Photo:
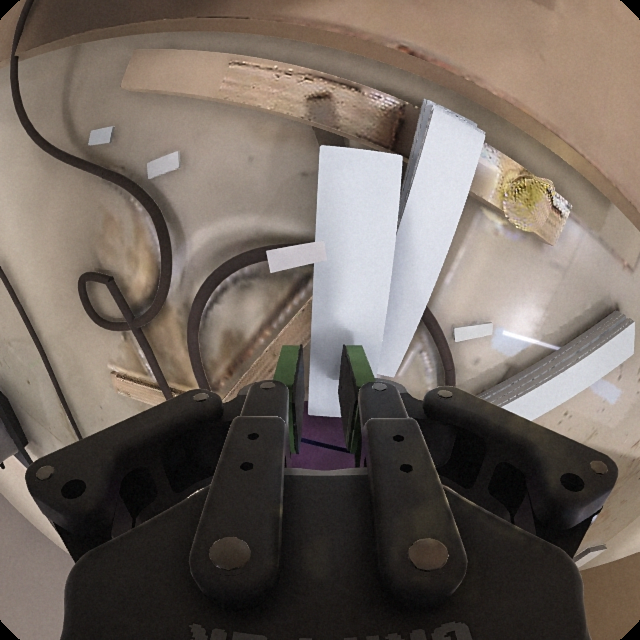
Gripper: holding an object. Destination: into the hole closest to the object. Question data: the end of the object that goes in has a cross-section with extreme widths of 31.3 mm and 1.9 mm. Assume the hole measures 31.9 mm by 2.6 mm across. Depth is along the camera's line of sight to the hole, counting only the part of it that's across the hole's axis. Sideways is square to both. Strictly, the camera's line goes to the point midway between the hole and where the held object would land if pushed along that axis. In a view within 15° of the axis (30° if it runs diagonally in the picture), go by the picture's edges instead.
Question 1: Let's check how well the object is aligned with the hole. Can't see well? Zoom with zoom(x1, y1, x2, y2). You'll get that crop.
zoom(200, 190, 570, 560)
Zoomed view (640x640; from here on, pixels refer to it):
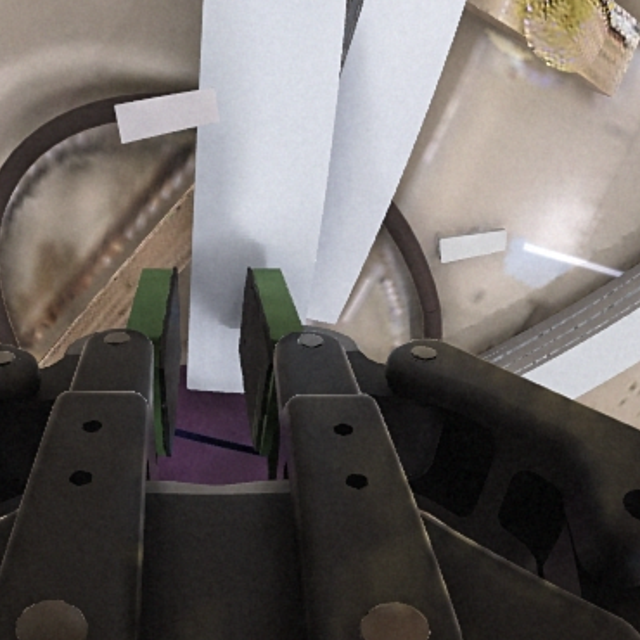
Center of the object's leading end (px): x=239, y=392
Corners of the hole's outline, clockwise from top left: x=170, y=427, x=278, y=452, x=278, y=459, x=169, y=434
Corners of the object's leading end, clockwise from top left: x=186, y=387, x=291, y=392, x=292, y=396, x=186, y=391
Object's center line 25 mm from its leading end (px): x=246, y=317
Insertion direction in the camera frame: [-0.27, 0.84, 0.47]
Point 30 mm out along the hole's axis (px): x=260, y=373
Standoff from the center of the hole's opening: 7.6 mm
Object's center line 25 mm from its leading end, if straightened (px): x=268, y=330
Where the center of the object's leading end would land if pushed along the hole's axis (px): x=231, y=408
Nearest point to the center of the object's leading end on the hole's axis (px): x=233, y=428
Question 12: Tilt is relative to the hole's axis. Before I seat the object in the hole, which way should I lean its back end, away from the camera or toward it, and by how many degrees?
Toward the camera, by 6 degrees.
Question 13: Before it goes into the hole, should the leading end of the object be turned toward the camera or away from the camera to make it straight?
away
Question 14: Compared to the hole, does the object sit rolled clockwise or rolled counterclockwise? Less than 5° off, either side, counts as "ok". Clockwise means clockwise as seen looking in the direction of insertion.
ok
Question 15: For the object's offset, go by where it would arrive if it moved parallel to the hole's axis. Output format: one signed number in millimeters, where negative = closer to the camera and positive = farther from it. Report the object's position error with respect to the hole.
14.0
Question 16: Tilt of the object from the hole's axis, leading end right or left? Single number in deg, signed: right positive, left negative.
16
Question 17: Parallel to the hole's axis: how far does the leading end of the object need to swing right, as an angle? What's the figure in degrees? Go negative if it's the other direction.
-16
